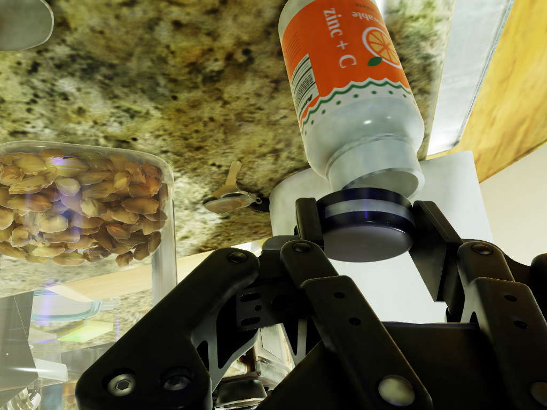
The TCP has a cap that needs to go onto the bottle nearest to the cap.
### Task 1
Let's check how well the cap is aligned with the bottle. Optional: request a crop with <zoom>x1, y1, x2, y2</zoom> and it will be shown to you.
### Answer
<zoom>270, 80, 520, 330</zoom>
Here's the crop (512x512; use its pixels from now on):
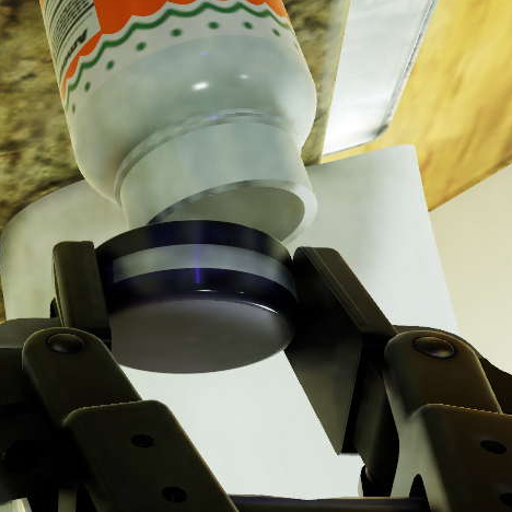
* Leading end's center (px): (185, 269)
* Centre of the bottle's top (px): (224, 231)
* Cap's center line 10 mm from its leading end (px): (187, 316)
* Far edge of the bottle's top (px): (233, 268)
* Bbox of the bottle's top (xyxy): [133, 178, 316, 275]
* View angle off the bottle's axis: 63°
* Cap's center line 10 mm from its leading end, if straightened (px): (197, 315)
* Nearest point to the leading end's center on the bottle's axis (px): (231, 254)

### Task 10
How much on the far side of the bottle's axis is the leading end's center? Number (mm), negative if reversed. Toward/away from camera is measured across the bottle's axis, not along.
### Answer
0.8
